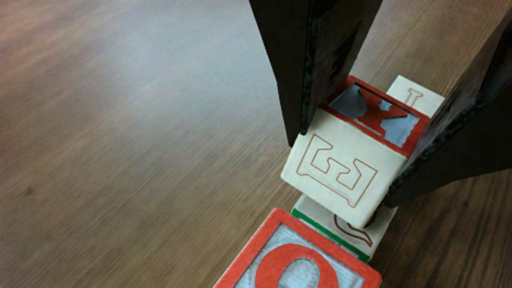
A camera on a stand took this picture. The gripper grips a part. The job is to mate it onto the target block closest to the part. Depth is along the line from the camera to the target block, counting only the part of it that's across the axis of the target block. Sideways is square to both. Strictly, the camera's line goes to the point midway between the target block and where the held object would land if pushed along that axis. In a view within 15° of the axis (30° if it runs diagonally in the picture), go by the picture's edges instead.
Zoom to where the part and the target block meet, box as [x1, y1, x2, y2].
[250, 48, 490, 288]
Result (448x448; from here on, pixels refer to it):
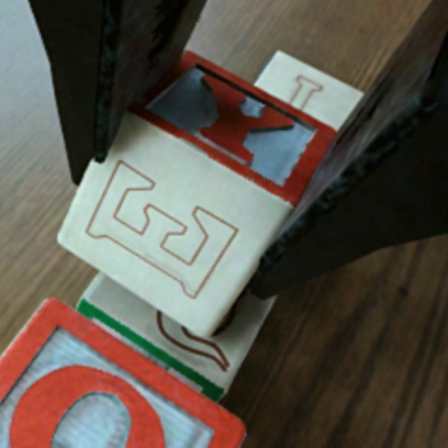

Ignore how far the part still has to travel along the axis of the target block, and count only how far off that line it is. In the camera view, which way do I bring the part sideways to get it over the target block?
To the right

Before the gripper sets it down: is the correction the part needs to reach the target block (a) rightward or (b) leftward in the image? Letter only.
a

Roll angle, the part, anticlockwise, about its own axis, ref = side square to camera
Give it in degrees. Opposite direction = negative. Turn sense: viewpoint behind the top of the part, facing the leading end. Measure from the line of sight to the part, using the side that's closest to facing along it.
-5

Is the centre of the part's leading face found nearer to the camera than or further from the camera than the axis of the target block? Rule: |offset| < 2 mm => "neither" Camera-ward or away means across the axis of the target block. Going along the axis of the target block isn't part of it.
neither

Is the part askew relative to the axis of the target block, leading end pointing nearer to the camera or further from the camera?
nearer

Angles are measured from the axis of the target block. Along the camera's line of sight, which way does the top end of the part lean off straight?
Away from the camera

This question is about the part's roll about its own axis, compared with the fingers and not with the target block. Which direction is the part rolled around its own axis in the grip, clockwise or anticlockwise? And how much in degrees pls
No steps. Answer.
clockwise, 1°

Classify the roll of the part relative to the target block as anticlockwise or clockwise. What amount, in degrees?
clockwise, 1°

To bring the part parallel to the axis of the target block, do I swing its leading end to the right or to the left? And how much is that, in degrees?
right, 1°
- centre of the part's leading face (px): (160, 248)
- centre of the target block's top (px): (188, 283)
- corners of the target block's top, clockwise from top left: (155, 192), (290, 270), (227, 393), (79, 297)
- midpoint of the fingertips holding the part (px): (183, 208)
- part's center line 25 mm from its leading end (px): (220, 141)
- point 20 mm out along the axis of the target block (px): (225, 222)
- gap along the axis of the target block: 5 mm
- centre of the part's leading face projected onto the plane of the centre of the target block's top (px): (153, 262)
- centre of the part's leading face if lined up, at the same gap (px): (196, 270)
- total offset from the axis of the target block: 7 mm
